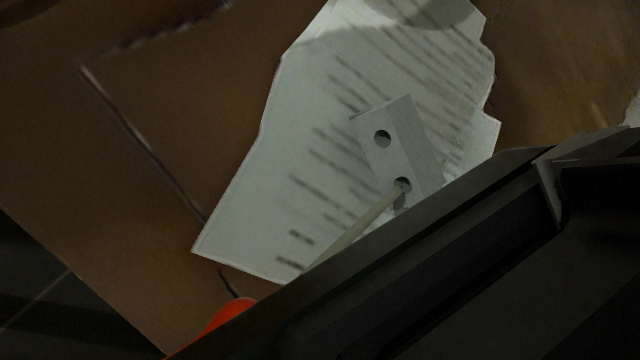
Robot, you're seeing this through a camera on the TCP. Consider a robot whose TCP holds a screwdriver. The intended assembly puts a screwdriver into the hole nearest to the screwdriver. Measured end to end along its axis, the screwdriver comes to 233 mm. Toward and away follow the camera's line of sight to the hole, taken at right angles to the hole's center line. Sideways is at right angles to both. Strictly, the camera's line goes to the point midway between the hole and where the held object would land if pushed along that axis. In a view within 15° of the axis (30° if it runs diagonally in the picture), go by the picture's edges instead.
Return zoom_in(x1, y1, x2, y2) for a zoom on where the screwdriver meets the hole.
zoom_in(360, 140, 460, 240)
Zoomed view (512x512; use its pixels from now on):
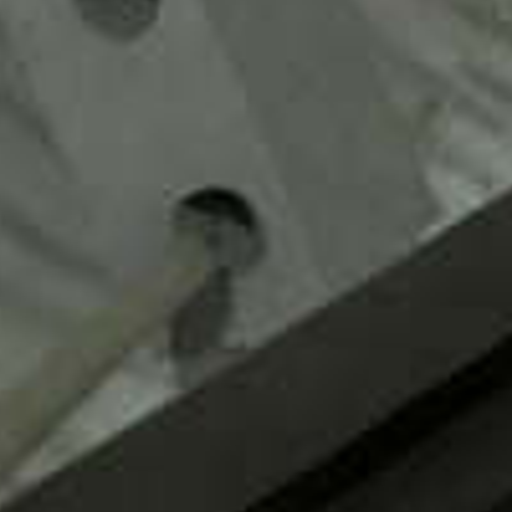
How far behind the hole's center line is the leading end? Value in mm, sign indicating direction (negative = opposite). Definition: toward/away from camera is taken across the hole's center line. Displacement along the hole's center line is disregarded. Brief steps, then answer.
Leading end at (214, 236), hole at (218, 233)
Gap along the axis ≈ 7.2 mm
Pushed straight in, it lands at (241, 211)
Its miss has a component of 32.3 px toward the viewer
Scale that way ≈ 7.46 px/mm
Offset = 32.3 / 7.46 = 4.3 mm
=> -4.3
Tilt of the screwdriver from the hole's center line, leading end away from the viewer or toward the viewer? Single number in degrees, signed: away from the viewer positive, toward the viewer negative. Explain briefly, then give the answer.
Leading end at (214, 236)
30 mm back along its center line: (92, 354)
If it were straight, that would be at (84, 353)
The difference has a component of 5.5 px toward the viewer
At about 7.85 px/mm, that's 5.5 / 7.85 = 0.7 mm
Its rear end leans asin(0.7 / 30) = 1° that way, so its leading end points away from the viewer
=> 1
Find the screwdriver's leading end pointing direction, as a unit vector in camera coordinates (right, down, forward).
[0.54, -0.38, 0.75]
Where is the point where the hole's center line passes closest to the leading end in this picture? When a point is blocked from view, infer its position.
(190, 259)
